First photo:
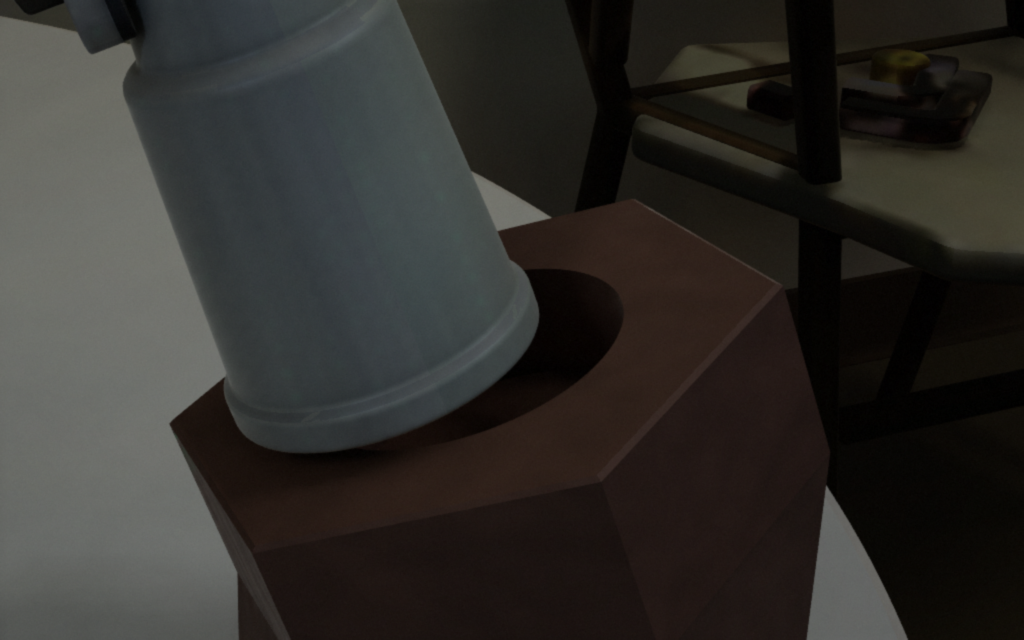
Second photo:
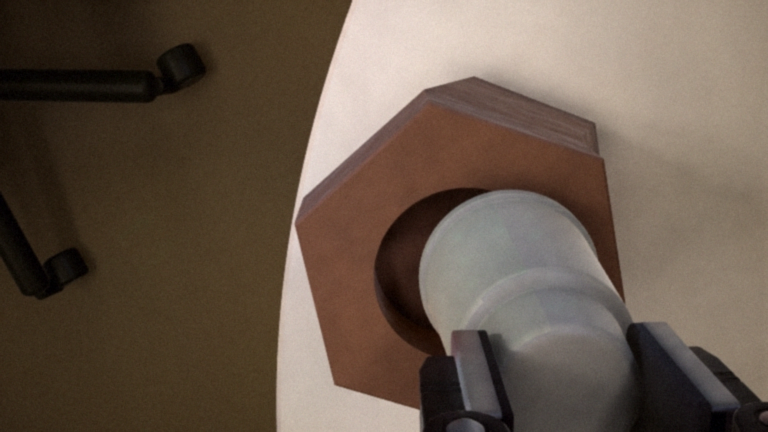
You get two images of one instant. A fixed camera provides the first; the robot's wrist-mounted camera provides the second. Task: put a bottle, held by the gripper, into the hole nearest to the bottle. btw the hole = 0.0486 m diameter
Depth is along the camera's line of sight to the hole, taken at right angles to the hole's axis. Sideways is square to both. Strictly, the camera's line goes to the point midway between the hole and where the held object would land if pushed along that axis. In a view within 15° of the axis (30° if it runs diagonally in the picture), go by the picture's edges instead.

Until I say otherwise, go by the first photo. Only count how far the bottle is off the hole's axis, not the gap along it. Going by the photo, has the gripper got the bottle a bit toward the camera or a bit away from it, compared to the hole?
A bit toward the camera, 2 mm.

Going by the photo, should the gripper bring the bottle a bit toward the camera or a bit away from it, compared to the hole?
A bit away from the camera, 2 mm.

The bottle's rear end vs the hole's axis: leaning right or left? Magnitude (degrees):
0 degrees
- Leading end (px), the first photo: (387, 362)
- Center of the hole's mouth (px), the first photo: (462, 354)
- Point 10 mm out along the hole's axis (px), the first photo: (440, 295)
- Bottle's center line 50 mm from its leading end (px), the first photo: (259, 46)
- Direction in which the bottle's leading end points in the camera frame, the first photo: [0.31, 0.85, 0.43]
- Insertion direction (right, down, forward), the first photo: [0.30, 0.85, 0.43]
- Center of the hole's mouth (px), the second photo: (464, 276)
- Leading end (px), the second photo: (506, 274)
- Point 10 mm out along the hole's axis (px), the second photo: (468, 289)
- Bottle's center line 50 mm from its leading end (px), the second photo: (544, 353)
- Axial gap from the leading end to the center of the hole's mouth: 4 mm
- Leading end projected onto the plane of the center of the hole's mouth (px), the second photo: (504, 270)
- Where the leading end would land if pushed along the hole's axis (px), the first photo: (396, 384)

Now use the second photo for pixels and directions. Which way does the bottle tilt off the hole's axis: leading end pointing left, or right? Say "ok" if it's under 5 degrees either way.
ok

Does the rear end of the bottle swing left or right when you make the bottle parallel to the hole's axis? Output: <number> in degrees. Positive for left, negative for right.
0
